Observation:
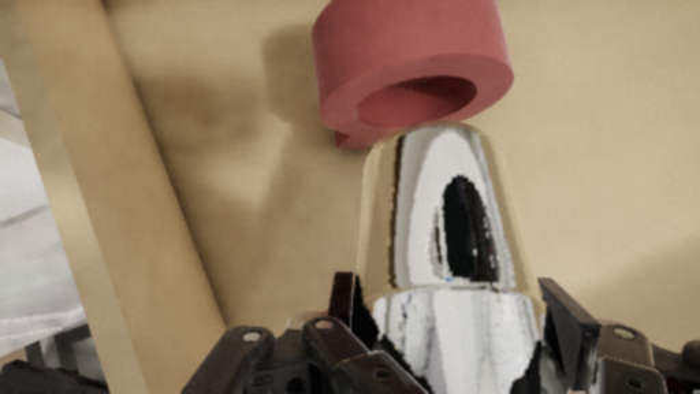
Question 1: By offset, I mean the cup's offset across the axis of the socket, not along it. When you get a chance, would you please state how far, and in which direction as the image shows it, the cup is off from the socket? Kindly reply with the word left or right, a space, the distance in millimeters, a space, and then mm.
right 3.1 mm
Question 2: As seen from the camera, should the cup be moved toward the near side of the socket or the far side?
far
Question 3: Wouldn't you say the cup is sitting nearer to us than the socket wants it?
Yes
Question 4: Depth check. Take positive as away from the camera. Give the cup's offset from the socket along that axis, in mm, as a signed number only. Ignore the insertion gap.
-20.2
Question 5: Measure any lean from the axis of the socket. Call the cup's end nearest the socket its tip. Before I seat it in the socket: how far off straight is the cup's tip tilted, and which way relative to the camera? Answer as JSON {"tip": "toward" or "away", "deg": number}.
{"tip": "away", "deg": 22}
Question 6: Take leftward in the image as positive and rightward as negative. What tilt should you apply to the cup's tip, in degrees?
4°
